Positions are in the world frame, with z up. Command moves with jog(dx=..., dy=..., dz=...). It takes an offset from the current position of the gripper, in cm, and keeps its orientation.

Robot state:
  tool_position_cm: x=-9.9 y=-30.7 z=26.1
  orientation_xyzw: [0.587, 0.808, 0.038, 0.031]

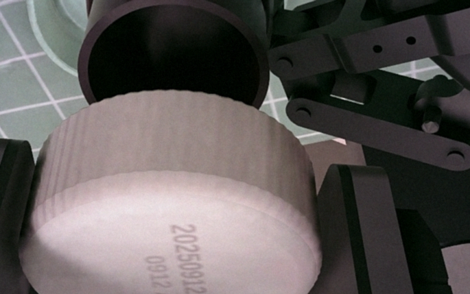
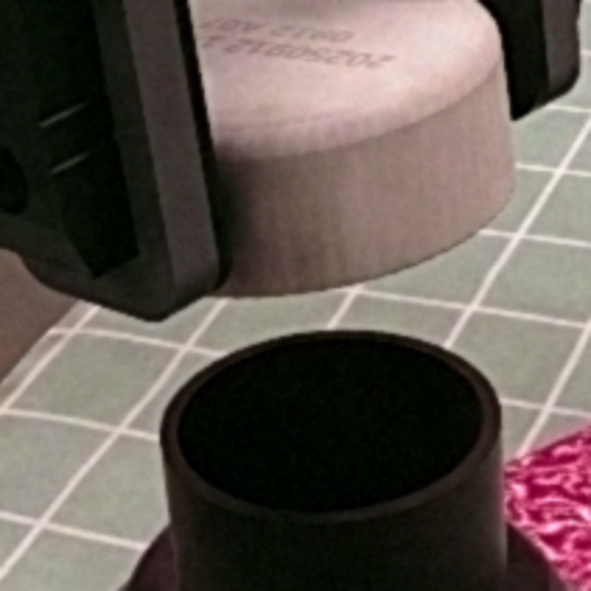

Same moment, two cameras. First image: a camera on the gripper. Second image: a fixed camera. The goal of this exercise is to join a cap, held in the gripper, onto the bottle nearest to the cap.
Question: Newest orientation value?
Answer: [0.587, 0.808, 0.038, 0.031]

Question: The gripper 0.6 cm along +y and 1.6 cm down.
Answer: jog(dx=0.0, dy=0.6, dz=-1.6)

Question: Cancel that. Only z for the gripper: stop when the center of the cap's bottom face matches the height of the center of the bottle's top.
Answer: jog(dx=0.0, dy=0.0, dz=-2.6)
